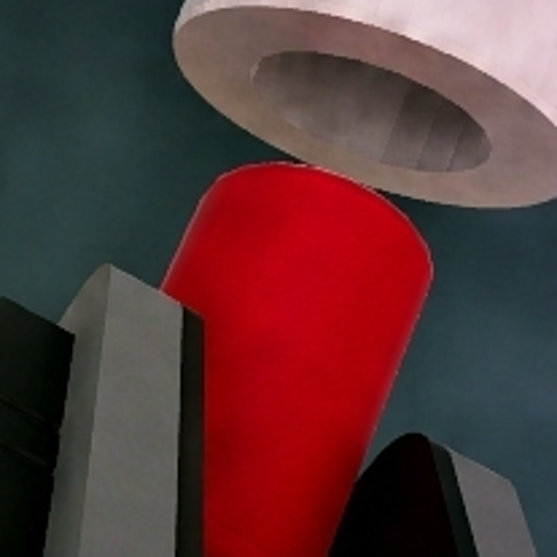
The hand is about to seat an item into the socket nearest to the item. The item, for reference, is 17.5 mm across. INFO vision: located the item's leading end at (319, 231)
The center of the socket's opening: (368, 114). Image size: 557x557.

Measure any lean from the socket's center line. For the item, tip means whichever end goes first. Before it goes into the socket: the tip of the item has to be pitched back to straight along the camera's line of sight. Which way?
Toward the lens
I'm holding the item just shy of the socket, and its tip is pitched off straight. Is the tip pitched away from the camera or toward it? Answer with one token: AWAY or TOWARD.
AWAY
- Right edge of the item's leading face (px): (434, 276)
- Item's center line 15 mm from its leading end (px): (247, 403)
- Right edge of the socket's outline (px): (489, 158)
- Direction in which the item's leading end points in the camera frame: [0.40, -0.83, 0.39]
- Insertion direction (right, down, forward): [0.38, -0.92, 0.13]
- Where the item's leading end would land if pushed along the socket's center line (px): (365, 113)
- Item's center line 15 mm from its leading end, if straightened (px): (245, 421)
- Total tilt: 15 degrees
